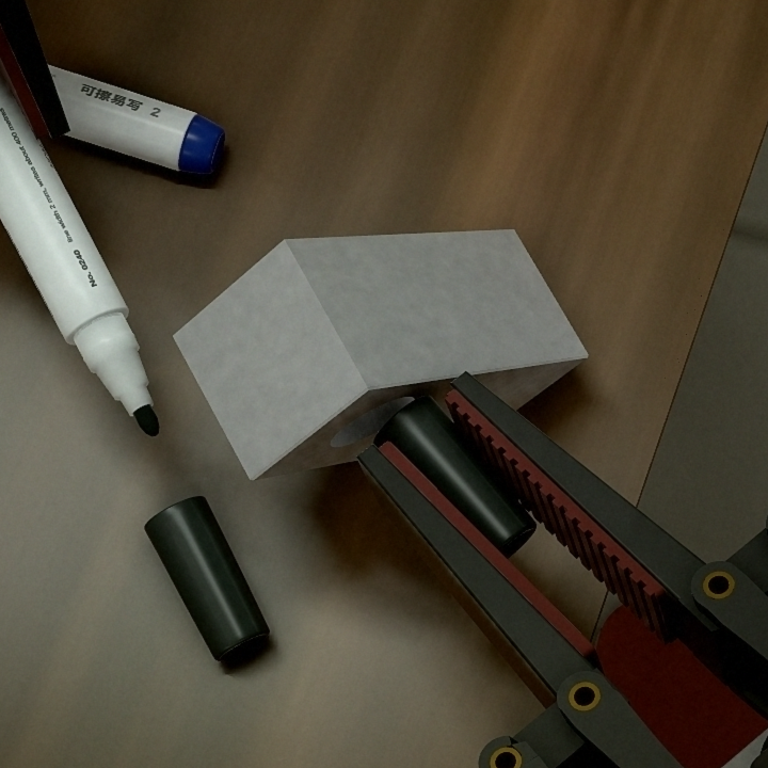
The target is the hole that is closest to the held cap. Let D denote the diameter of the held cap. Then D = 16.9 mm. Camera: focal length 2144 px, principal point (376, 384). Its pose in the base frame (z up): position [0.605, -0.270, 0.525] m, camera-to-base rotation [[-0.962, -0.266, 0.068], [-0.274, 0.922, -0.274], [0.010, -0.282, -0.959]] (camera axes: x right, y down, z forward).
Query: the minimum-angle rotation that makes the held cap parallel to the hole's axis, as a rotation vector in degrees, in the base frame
[-3, -3, -11]

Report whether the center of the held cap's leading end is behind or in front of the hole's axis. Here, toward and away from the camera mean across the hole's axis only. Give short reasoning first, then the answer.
Leading end at (401, 420), hole at (372, 422)
Gap along the axis ≈ 2.4 mm
Pushed straight in, it lands at (396, 411)
Its miss has a component of 2.4 px away from the viewer
Scale that way ≈ 1.04 px/mm
Offset = 2.4 / 1.04 = 2.3 mm
Answer: Behind

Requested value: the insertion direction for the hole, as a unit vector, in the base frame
[0.70, -0.72, 0.00]

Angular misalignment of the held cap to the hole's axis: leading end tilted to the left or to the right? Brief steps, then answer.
Leading end at (401, 420)
30 mm back along its center line: (489, 521)
If it were straight, that would be at (467, 537)
The difference has a component of 26.6 px to the right
At about 4.6 px/mm, that's 26.6 / 4.6 = 5.8 mm
Its tail end leans asin(5.8 / 30) = 11° that way, so its leading end points to the left
Answer: Left

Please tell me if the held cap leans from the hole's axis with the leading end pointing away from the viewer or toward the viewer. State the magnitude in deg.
2° away

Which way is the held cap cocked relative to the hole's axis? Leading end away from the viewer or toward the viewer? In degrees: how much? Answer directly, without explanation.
2° away

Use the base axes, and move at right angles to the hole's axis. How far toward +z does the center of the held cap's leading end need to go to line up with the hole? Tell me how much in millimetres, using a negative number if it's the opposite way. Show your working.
Move to the right ≈ -5.8 mm, along [-0.71, -0.69, 0.14]
Move away from the viewer ≈ -2.3 mm, along [-0.10, -0.10, -0.99]
z: -5.8 × 0.14 + -2.3 × -0.99 = 1.5 mm
Answer: 1.5

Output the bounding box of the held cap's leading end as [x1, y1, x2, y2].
[372, 394, 431, 446]

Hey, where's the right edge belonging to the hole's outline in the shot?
(414, 398)

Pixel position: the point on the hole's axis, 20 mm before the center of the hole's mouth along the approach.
(416, 500)

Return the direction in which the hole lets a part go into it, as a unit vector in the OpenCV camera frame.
[-0.48, -0.85, 0.24]

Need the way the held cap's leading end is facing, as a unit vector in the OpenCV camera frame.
[-0.63, -0.73, 0.28]

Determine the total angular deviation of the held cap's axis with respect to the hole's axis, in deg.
11
